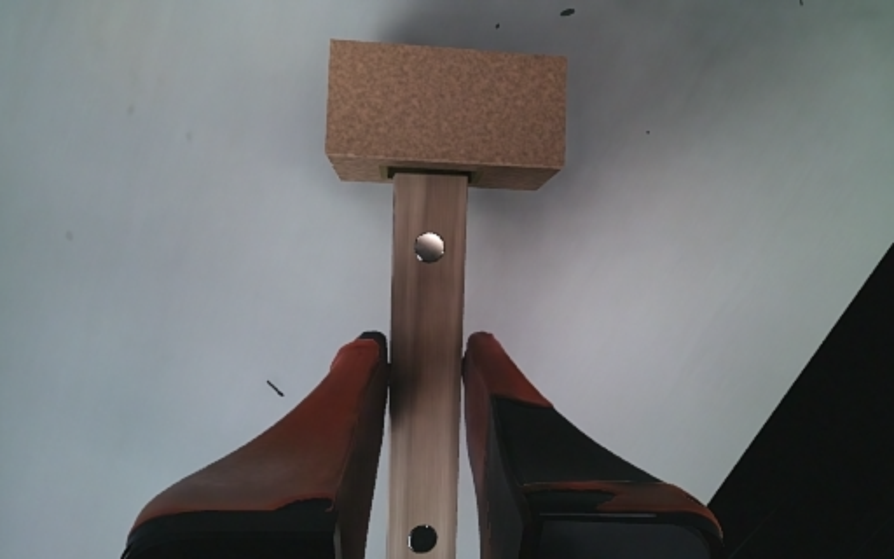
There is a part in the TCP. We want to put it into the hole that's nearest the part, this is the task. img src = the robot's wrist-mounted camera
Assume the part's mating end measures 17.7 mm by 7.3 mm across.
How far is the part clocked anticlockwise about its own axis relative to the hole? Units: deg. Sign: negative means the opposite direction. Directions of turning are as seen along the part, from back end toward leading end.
-6
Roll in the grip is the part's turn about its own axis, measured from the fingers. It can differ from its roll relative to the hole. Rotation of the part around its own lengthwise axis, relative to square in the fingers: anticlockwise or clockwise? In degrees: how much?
7° clockwise
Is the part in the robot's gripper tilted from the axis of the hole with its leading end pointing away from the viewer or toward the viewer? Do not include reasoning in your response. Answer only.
toward
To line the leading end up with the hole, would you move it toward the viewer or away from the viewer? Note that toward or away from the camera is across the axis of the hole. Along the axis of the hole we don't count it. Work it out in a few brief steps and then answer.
Leading end at (430, 175), hole at (430, 175)
Gap along the axis ≈ 0.9 mm
Pushed straight in, it lands at (430, 171)
Its miss has a component of 3.5 px toward the viewer
Scale that way ≈ 1.04 px/mm
Offset = 3.5 / 1.04 = 3.4 mm
Answer: away
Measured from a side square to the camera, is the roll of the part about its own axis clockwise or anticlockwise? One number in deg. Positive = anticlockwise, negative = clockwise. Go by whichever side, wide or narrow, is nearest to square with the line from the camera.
-8
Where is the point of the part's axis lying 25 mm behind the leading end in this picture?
(427, 276)
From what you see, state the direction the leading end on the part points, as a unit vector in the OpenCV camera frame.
[0.03, -1.00, -0.08]
